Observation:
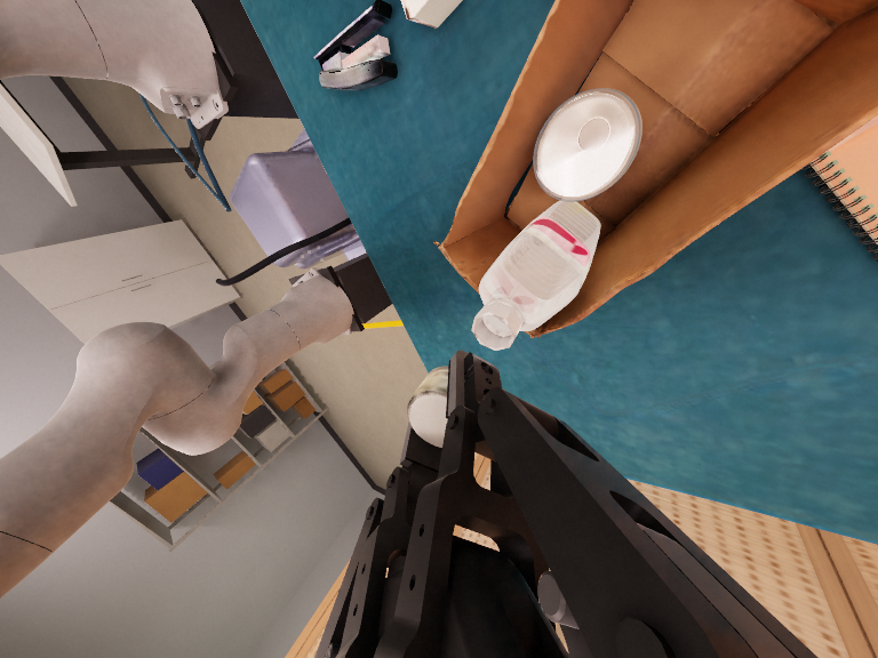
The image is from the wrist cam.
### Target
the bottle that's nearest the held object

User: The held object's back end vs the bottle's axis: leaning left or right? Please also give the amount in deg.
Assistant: Right, 4°

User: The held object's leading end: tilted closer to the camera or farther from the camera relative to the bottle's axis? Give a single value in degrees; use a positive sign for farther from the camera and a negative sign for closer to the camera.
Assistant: 18

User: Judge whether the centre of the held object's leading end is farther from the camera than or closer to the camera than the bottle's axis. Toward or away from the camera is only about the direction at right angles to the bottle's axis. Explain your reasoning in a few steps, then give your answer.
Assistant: Leading end at [452, 394], bottle at [491, 332]
Gap along the axis ≈ 40.0 mm
Pushed straight on, it lands at [483, 349]
Its miss has a component of 18.4 px farther from the camera
Scale that way ≈ 1.24 px/mm
Offset = 18.4 / 1.24 = 14.8 mm
=> Farther

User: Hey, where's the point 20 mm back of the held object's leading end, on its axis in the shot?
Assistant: [438, 419]

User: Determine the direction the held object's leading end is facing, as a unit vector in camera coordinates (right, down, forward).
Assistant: [0.35, -0.34, 0.87]

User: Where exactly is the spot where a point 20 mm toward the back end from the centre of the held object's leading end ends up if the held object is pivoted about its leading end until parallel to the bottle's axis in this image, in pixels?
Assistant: [431, 424]
